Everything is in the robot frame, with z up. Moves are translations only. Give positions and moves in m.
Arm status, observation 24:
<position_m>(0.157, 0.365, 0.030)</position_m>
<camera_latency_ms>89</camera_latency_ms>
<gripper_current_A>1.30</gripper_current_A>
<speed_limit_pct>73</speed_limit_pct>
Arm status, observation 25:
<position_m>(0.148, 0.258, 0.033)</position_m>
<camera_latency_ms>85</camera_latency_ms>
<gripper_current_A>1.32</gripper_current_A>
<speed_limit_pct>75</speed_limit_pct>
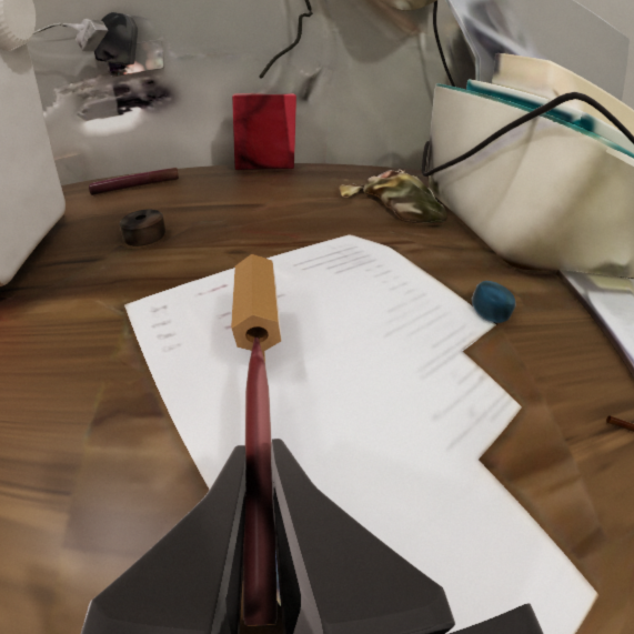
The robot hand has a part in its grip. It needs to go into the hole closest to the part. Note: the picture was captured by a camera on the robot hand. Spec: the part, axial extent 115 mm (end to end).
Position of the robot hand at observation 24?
(0.157, 0.365, 0.030)
